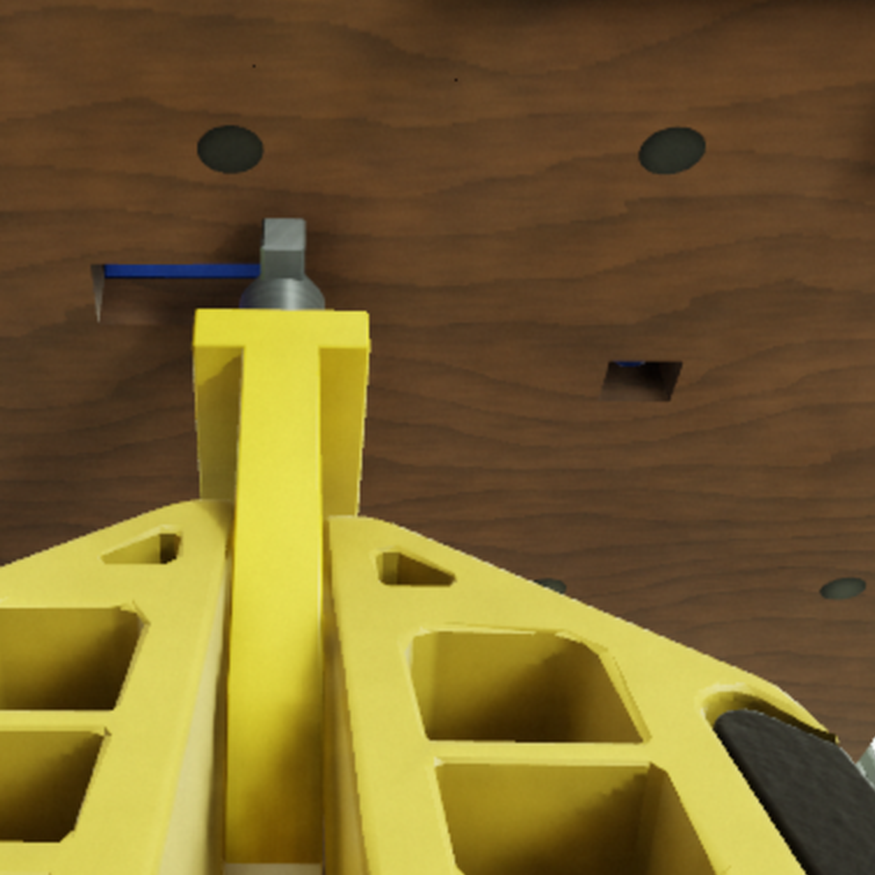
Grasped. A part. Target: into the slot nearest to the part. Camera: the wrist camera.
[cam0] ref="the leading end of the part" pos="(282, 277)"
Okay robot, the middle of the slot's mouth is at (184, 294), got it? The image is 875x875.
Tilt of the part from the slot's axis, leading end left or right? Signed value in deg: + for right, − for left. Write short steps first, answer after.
Leading end at (282, 277)
50 mm back along its center line: (273, 853)
If it were straight, that would be at (286, 869)
The difference has a component of 15.0 px left
At about 15.52 px/mm, that's 15.0 / 15.52 = 1.0 mm
Its back end leans asin(1.0 / 50) = 1° that way, so its leading end points right
=> +1
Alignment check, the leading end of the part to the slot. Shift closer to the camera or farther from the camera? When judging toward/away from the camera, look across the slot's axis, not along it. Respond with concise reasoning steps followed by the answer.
Leading end at (282, 277), slot at (184, 294)
Gap along the axis ≈ 2.1 mm
Pushed straight in, it lands at (282, 260)
Its miss has a component of 36.2 px closer to the camera
Scale that way ≈ 6.66 px/mm
Offset = 36.2 / 6.66 = 5.4 mm
=> farther
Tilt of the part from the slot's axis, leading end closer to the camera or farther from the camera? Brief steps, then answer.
If it were straight, the part would be seen about 49° from end-on
It's seen about 46° from end-on
Its back end leans 49 - 46 = 3° closer to the camera, so its leading end points farther from the camera
=> farther
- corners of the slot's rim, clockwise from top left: (91, 264), (273, 264), (272, 322), (99, 322)
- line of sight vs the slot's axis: 50°
